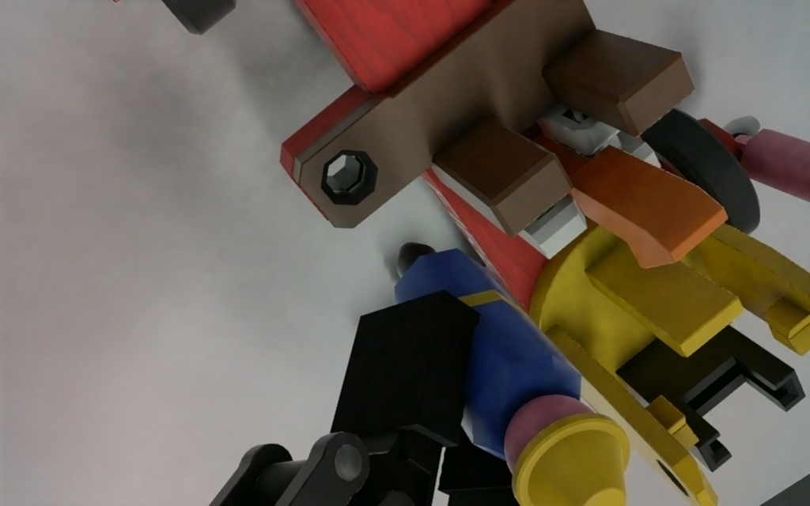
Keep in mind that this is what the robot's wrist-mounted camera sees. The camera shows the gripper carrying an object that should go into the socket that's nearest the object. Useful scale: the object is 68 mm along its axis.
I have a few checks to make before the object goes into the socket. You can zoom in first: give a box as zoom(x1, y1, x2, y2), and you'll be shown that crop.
zoom(310, 100, 510, 300)
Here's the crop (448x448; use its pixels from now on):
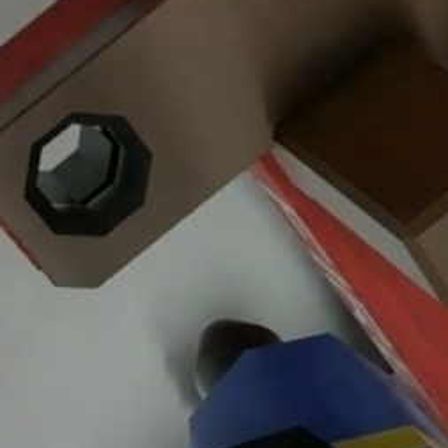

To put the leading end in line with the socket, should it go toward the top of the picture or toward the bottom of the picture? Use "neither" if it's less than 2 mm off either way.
up

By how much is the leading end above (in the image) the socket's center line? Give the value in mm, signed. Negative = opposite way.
-7.3

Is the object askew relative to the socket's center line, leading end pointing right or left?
right

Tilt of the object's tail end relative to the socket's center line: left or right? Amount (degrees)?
2 degrees left

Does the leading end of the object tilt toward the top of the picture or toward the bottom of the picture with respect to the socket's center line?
up

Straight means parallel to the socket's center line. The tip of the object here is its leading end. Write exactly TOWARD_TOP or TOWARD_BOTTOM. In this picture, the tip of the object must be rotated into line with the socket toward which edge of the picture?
TOWARD_BOTTOM

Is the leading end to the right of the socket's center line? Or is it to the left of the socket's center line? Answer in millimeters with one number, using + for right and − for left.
4.5

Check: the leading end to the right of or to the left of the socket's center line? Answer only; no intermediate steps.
right
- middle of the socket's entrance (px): (88, 175)
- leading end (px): (222, 342)
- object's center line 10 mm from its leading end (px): (263, 396)
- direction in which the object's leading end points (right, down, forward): [-0.32, -0.43, 0.85]
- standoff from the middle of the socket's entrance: 23.6 mm
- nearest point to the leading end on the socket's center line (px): (170, 268)
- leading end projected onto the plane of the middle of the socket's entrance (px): (135, 242)
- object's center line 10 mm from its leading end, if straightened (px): (266, 392)
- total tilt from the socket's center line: 2 degrees
